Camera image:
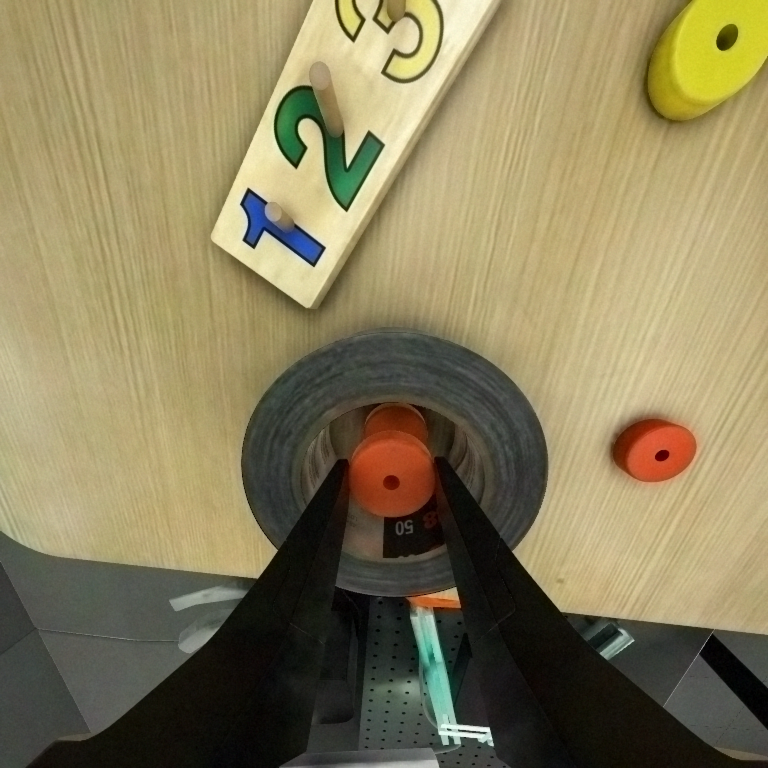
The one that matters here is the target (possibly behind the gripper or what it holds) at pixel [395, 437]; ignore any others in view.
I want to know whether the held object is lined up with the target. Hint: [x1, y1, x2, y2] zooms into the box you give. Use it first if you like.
[300, 360, 460, 520]
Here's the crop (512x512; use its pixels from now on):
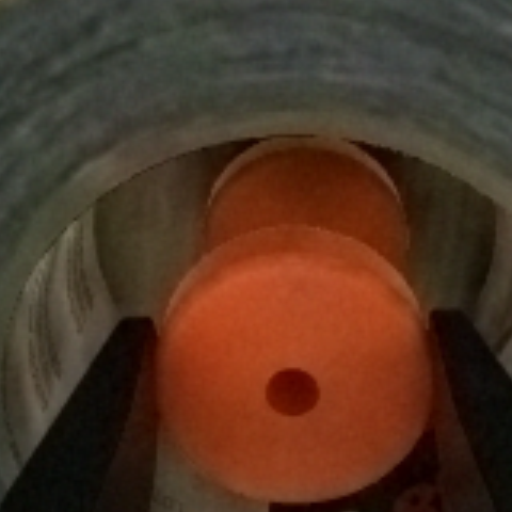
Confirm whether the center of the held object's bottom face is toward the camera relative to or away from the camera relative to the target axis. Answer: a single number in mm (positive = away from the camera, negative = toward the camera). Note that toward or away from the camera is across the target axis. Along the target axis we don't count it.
-0.2
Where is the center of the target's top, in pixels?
[304, 248]
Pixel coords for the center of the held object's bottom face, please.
[293, 343]
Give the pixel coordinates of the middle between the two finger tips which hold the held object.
[281, 334]
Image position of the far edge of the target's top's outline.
[306, 338]
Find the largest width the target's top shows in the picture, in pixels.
207 px
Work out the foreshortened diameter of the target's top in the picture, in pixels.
186 px
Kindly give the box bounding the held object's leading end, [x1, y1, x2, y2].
[163, 223, 423, 455]
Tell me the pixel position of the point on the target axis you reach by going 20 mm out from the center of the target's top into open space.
[306, 312]
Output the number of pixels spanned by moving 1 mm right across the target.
5.6
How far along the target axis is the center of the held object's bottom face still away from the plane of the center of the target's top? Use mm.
27.8 mm
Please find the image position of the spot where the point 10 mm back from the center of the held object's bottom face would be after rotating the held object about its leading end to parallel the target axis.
[293, 391]
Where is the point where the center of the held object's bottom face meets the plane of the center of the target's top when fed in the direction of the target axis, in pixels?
[292, 247]
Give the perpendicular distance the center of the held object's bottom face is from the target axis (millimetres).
2.1 mm
